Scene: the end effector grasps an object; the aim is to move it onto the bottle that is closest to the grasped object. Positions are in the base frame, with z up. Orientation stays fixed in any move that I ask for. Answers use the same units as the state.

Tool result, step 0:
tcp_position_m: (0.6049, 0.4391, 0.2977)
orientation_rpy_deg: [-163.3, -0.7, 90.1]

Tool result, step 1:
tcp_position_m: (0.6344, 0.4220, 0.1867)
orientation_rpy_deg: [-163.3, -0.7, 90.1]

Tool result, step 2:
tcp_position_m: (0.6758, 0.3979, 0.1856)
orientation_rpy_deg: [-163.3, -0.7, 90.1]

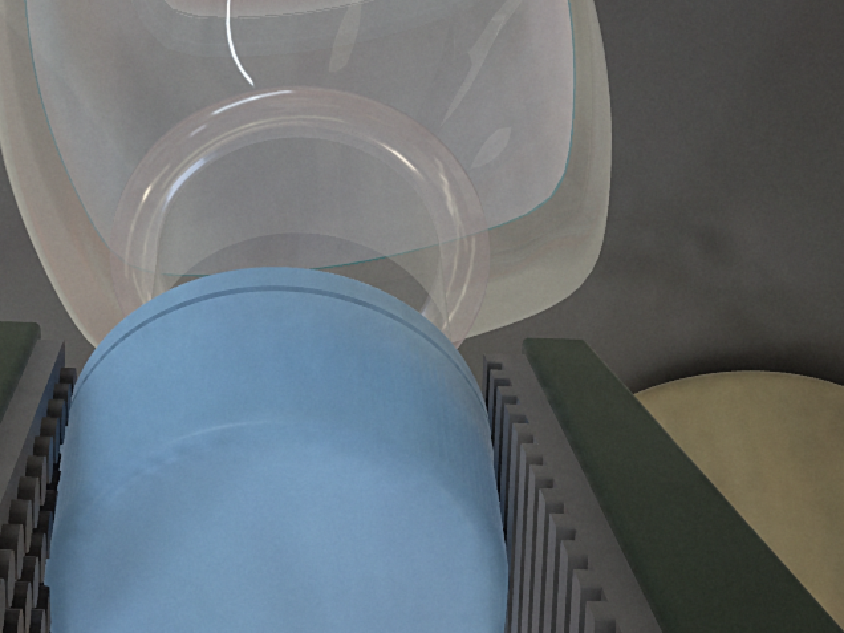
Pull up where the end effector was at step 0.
(0.6049, 0.4391, 0.2977)

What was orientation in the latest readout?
[-163.3, -0.7, 90.1]

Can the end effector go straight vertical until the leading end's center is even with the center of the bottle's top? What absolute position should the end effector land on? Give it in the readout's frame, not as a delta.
(0.6758, 0.3979, 0.1552)
